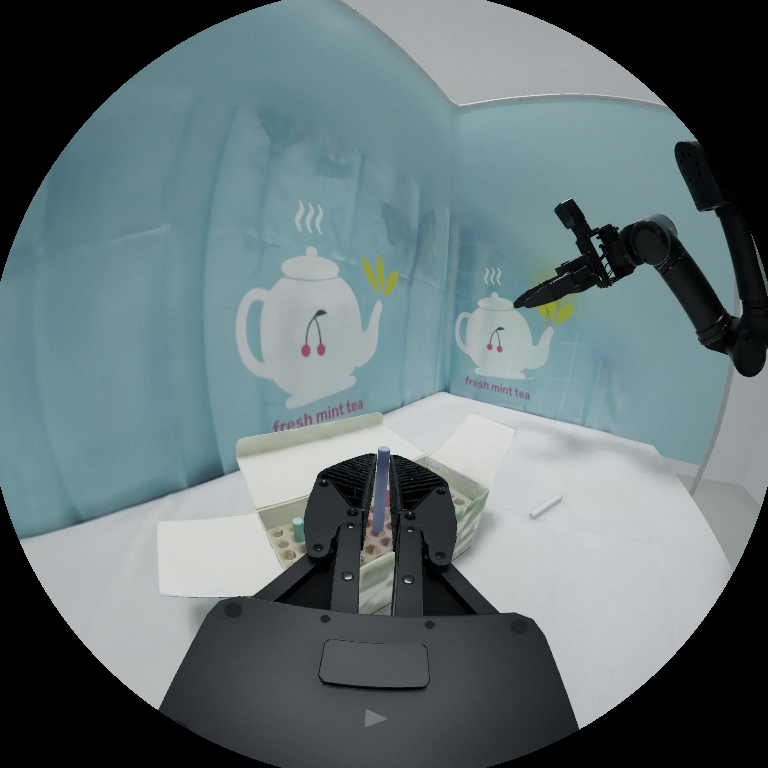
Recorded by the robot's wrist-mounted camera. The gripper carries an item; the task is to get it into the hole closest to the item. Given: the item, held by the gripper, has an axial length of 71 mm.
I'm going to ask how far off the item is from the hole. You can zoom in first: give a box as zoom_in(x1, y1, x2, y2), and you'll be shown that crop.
zoom_in(330, 480, 430, 580)
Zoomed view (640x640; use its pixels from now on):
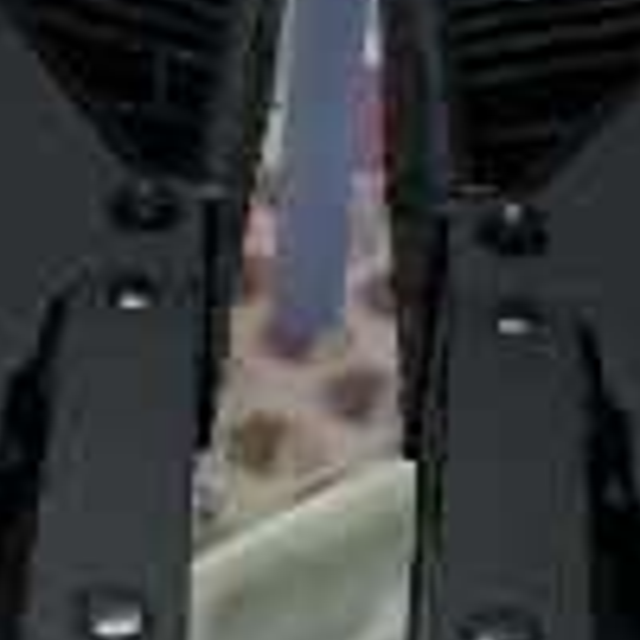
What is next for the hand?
Move the item 1.8 mm right and 2.7 mm to the near side. Then push it straight in.
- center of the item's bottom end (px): (305, 311)
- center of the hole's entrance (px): (318, 339)
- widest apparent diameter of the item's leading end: 72 px
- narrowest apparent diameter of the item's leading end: 47 px
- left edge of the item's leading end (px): (269, 308)
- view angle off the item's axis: 47°
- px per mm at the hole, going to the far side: 5.8
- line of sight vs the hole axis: 44°
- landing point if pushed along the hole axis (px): (304, 322)
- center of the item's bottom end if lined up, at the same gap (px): (319, 327)
